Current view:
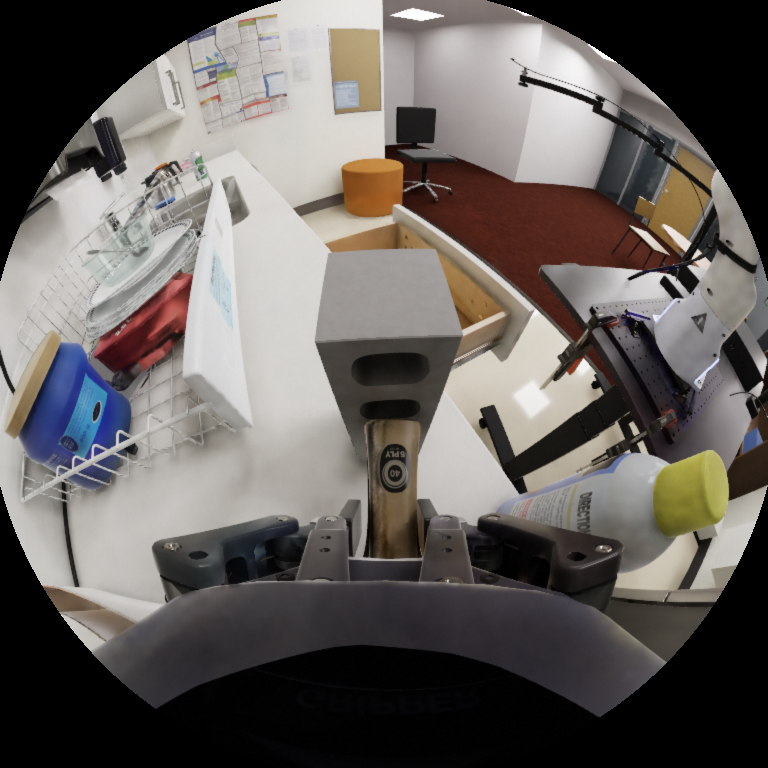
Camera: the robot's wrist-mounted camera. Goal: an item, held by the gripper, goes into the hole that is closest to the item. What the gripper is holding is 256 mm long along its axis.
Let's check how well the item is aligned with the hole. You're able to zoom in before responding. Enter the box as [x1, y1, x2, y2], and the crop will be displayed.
[280, 350, 510, 580]
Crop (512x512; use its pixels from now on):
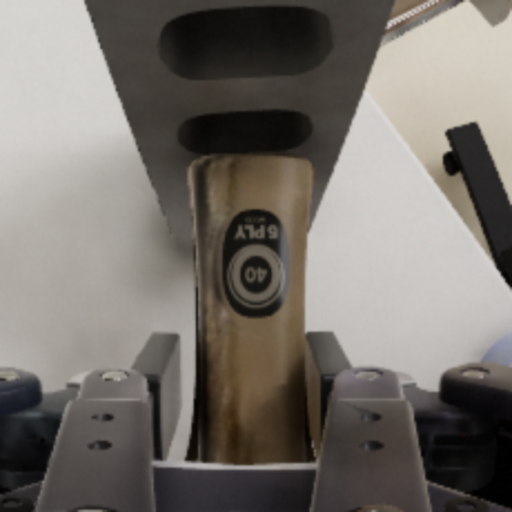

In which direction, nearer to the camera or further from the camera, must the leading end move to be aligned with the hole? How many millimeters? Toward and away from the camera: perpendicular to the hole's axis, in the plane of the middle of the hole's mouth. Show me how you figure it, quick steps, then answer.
Leading end at [250, 167], hole at [245, 134]
Gap along the axis ≈ 4.8 mm
Pushed straight in, it lands at [249, 151]
Its miss has a component of 17.1 px further from the camera
Scale that way ≈ 1.54 px/mm
Offset = 17.1 / 1.54 = 11.1 mm
=> 11.1 mm nearer

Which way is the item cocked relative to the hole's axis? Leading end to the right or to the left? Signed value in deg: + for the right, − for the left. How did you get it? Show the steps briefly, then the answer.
Leading end at [250, 167]
50 mm back along its center line: [247, 359]
If it were straight, that would be at [263, 359]
The difference has a component of 15.6 px to the left
At about 4.2 px/mm, that's 15.6 / 4.2 = 3.7 mm
Its tail end leans asin(3.7 / 50) = 4° that way, so its leading end points to the right
=> 4
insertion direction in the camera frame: [-0.05, -0.87, 0.50]
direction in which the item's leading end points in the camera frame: [0.02, -0.87, 0.50]
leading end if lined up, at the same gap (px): [246, 152]
